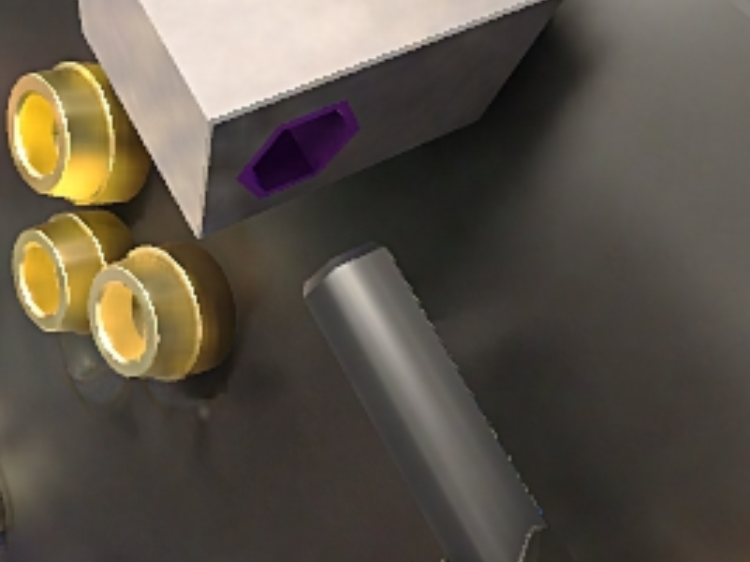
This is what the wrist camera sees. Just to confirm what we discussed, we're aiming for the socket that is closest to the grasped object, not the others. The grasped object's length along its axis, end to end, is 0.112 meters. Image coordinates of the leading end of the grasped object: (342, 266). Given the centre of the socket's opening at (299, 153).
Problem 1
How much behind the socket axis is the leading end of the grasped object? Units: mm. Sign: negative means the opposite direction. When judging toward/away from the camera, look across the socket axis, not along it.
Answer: 0.0
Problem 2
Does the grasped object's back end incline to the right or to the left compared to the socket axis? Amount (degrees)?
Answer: 1 deg left
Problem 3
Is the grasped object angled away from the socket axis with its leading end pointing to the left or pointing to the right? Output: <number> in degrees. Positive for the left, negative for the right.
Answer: -1
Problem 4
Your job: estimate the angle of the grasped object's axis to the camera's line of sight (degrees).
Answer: 75
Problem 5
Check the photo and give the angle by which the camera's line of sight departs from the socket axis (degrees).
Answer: 66
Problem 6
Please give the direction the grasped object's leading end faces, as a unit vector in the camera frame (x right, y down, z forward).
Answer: [-0.47, -0.87, 0.14]
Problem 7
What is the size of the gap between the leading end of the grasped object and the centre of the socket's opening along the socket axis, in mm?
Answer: 19.8
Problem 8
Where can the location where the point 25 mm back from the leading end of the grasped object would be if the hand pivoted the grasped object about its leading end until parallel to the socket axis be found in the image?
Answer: (422, 401)
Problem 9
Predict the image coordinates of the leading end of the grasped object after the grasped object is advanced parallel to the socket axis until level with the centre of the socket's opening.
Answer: (283, 164)
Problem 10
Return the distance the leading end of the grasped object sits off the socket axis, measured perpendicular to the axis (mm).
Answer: 3.2
